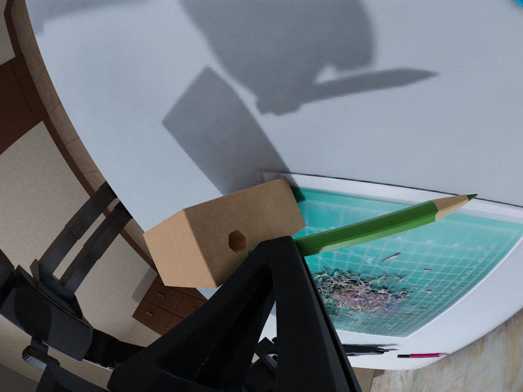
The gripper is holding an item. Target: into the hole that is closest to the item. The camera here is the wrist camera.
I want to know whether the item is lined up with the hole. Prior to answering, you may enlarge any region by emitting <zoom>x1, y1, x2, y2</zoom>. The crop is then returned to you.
<zoom>210, 220, 320, 330</zoom>
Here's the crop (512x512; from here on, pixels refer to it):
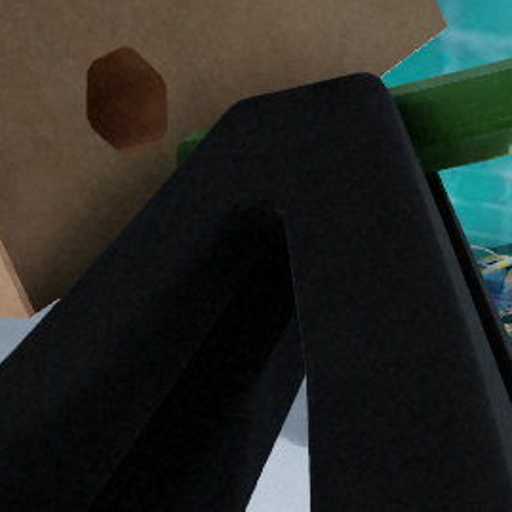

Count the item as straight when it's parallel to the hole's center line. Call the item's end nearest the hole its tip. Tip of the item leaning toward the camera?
Yes

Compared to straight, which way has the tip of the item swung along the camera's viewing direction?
Toward the camera

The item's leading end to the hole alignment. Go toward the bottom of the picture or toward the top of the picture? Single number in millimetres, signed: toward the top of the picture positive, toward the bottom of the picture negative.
8.0

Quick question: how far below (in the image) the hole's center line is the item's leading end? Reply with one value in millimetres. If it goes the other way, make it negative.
8.0

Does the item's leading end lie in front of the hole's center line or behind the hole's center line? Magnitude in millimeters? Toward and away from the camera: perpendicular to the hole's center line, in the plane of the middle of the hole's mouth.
1.6 mm behind

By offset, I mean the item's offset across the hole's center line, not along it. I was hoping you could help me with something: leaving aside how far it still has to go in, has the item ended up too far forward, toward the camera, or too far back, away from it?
back
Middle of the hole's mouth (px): x=127, y=101
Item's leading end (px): x=195, y=172
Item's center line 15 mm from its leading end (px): x=339, y=144
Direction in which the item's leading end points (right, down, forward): [-0.85, 0.28, 0.44]
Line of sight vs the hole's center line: 40°
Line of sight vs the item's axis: 58°
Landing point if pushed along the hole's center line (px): x=157, y=178
